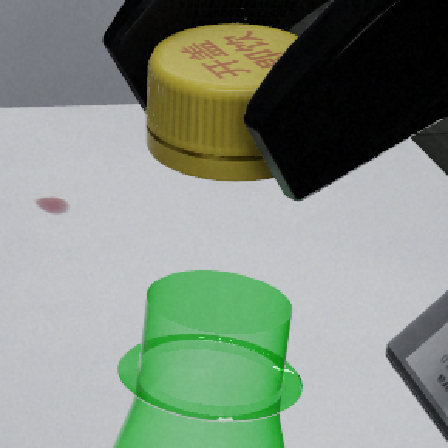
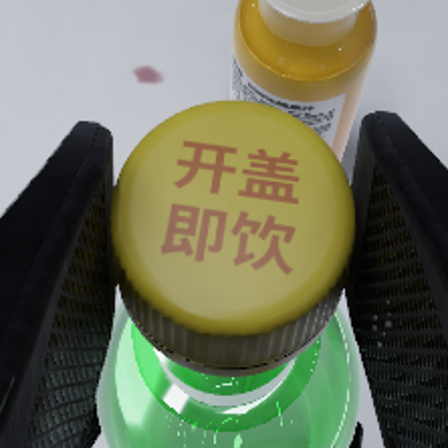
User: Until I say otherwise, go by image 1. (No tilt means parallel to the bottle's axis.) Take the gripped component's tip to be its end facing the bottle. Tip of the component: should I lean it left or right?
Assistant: Left.

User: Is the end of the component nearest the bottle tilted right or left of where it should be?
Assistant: right

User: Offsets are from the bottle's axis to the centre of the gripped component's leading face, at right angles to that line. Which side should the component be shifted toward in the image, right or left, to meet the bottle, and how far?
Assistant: Right, 1 mm

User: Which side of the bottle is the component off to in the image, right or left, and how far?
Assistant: Left, 1 mm

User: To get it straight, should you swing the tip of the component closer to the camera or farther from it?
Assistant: closer

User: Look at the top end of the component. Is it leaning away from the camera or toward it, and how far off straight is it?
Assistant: Toward the camera, 4 degrees
